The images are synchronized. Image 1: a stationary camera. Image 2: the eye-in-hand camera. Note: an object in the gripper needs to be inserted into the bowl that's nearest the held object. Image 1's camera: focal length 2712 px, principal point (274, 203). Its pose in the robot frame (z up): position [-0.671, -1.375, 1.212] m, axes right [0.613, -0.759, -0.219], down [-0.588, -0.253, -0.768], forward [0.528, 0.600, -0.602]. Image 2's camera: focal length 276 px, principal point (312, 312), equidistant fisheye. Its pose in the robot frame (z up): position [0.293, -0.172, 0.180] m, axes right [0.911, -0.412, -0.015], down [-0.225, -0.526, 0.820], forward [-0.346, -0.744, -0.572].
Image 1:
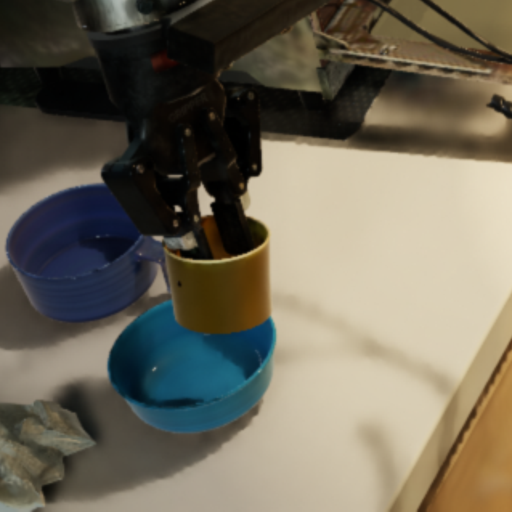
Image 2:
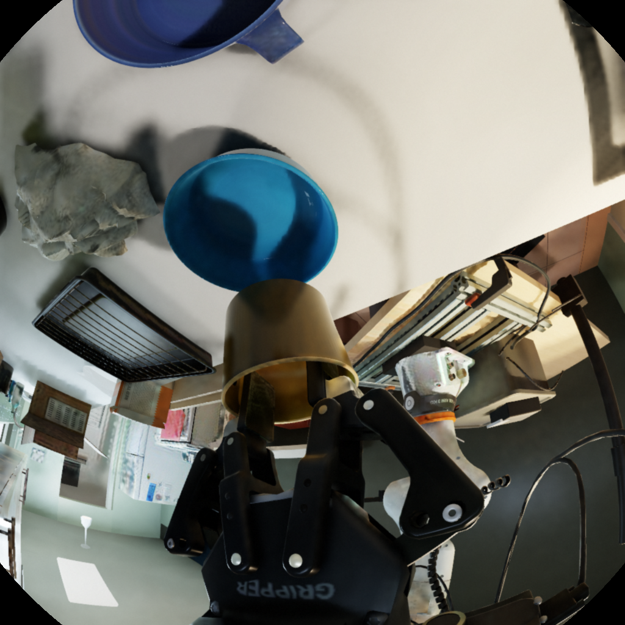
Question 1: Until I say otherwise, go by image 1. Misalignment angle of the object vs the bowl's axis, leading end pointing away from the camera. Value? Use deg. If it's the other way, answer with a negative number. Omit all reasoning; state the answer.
-11

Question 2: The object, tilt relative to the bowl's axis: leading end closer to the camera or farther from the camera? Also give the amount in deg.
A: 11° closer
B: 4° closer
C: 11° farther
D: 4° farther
A

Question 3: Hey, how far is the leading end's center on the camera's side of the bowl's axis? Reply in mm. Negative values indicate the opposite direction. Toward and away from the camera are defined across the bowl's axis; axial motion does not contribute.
24.3
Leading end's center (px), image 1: (223, 312)
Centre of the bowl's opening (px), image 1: (191, 348)
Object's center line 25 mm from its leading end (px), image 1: (219, 278)
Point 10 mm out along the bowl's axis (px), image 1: (187, 337)
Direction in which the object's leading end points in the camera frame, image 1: [0.09, 0.90, 0.43]
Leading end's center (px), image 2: (277, 317)
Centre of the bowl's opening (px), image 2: (246, 238)
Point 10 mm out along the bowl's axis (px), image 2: (244, 248)
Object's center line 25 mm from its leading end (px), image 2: (282, 349)
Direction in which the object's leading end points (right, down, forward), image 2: [-0.20, -0.72, 0.67]
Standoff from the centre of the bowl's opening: 41.2 mm
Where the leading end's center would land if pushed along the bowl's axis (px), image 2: (282, 270)
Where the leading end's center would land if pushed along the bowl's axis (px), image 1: (237, 358)

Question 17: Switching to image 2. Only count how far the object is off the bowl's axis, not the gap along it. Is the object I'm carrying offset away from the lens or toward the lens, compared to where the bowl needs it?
It's offset away from the lens.

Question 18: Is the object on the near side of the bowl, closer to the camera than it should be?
No

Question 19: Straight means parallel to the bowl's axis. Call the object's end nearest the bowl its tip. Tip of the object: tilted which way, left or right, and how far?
10° to the left

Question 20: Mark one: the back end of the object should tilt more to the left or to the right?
left
